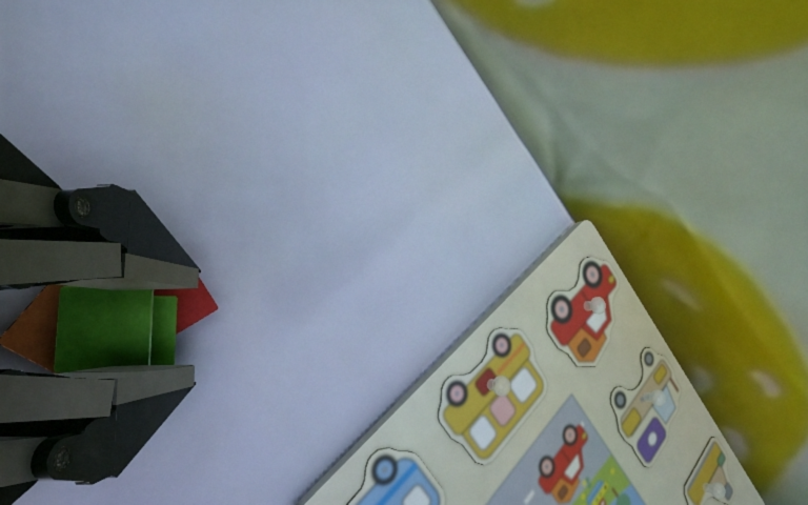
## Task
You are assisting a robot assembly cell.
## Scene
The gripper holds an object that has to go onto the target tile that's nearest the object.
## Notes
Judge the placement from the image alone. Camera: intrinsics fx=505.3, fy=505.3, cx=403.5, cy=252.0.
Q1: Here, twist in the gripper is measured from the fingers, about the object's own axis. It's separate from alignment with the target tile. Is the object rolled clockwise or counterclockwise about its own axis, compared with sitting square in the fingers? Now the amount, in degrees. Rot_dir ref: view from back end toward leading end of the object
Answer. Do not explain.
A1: 0 degrees
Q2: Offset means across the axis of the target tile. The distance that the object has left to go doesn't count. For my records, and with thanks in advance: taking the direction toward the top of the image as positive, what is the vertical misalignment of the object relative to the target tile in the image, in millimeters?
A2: +1.5 mm
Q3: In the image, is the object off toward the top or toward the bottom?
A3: Top
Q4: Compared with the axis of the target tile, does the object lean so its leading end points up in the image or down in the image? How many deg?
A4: Can't tell exactly from this view: somewhere between 18 degrees up and 9 degrees down. A closer look or another angle would help.
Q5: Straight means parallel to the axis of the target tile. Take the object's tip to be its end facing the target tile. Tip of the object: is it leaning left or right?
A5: Right.
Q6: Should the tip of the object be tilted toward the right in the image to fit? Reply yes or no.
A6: no
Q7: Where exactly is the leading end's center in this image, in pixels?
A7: x=107, y=328
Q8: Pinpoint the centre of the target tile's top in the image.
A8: x=134, y=333
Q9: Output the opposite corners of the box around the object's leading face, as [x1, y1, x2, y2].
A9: [57, 287, 154, 372]
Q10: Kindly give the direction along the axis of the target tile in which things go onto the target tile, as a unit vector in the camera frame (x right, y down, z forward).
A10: [-0.48, 0.15, 0.87]
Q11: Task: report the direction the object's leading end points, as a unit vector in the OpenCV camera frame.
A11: [-0.25, 0.14, 0.96]
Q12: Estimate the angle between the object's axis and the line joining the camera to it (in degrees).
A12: 15
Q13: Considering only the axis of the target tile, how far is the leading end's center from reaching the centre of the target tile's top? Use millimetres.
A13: Hard to tell from nearly end-on: roughly 0 to 21 mm. A look from the side would help.
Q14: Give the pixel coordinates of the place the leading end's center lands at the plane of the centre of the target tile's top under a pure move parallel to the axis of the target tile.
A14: x=108, y=328
